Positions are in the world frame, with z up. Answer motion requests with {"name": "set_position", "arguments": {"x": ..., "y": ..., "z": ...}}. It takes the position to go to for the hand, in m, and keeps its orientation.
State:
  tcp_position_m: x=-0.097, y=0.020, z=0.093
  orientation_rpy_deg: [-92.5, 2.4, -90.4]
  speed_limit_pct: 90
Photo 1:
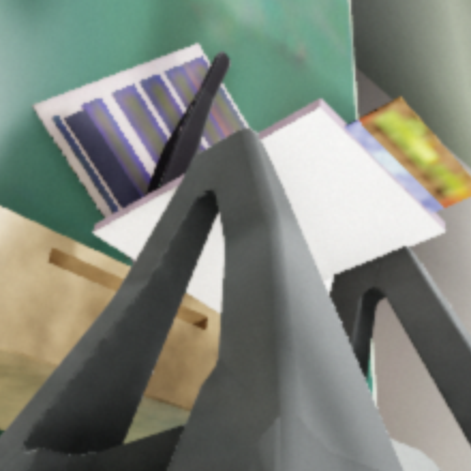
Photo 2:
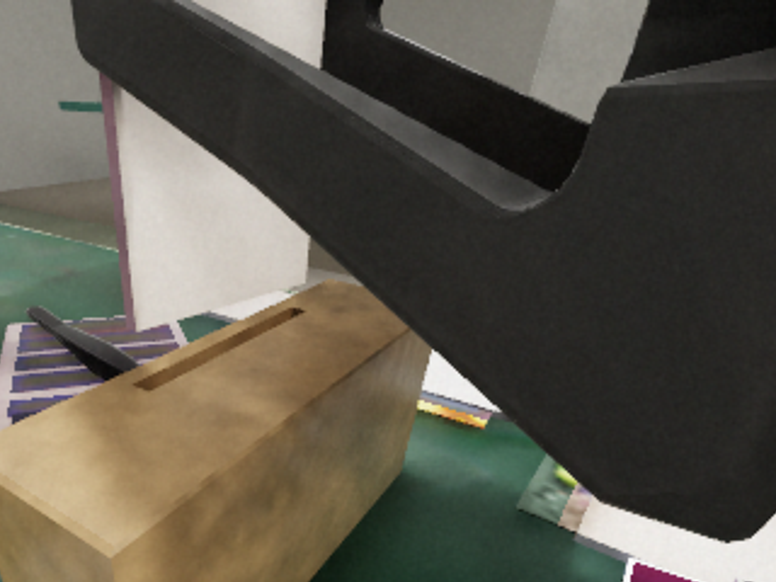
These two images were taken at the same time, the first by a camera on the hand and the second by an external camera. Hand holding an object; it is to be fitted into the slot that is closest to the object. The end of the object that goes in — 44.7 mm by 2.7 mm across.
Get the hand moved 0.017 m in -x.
{"name": "set_position", "arguments": {"x": -0.114, "y": 0.020, "z": 0.093}}

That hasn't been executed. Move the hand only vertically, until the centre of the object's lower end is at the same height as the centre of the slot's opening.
{"name": "set_position", "arguments": {"x": -0.097, "y": 0.020, "z": 0.088}}
